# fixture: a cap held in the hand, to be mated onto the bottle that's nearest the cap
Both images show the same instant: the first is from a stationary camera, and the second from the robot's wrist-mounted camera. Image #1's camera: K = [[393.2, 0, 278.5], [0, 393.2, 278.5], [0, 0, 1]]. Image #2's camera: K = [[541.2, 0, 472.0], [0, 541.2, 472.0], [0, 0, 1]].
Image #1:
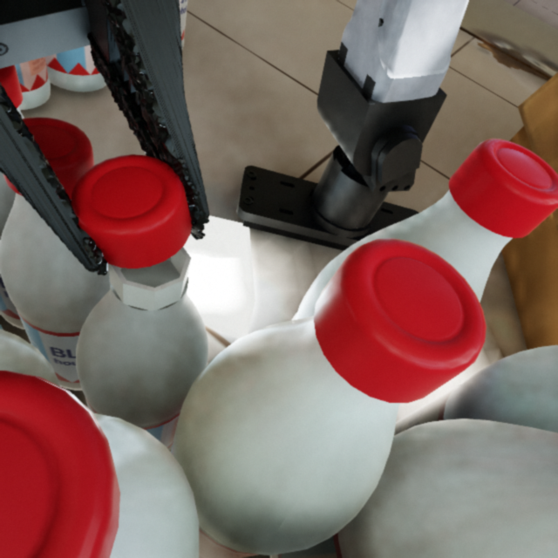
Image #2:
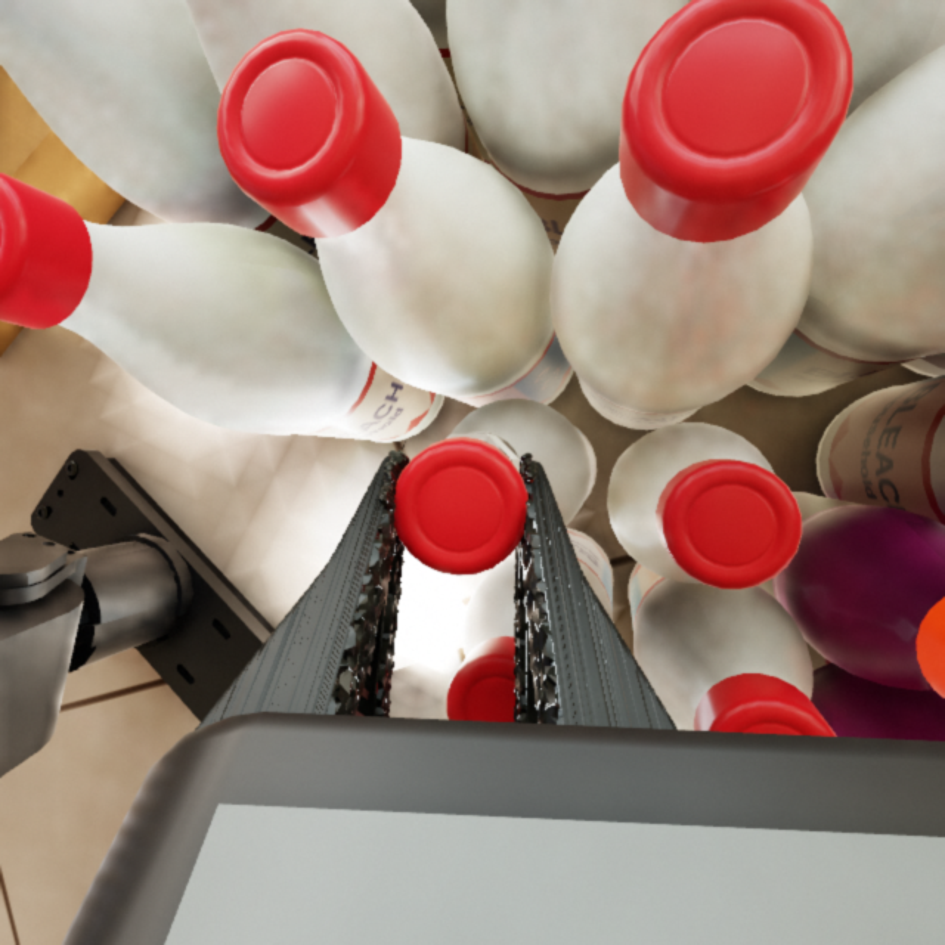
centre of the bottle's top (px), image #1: (151, 259)
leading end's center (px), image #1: (140, 225)
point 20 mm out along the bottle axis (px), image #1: (154, 212)
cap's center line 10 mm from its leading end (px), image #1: (131, 201)
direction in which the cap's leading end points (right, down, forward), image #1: [-0.05, 0.52, 0.85]
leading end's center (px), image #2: (461, 500)
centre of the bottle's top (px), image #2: (468, 478)
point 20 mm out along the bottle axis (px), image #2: (444, 481)
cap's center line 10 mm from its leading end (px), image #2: (460, 506)
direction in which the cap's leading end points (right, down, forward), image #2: [0.00, -0.09, 1.00]
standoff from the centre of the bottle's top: 10.8 mm
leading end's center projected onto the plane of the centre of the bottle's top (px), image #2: (473, 497)
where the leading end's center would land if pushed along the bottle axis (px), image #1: (139, 249)
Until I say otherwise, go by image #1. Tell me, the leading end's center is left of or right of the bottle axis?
left
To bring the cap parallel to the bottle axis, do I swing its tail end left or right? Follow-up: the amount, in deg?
right, 14.3°
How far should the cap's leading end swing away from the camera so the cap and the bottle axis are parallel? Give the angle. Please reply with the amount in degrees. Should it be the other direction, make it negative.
-3.9
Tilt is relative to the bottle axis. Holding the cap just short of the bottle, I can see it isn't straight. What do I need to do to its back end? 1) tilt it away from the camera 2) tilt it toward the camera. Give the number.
1
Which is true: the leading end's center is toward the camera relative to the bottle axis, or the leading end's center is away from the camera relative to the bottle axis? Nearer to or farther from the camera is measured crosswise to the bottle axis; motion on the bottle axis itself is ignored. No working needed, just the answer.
away
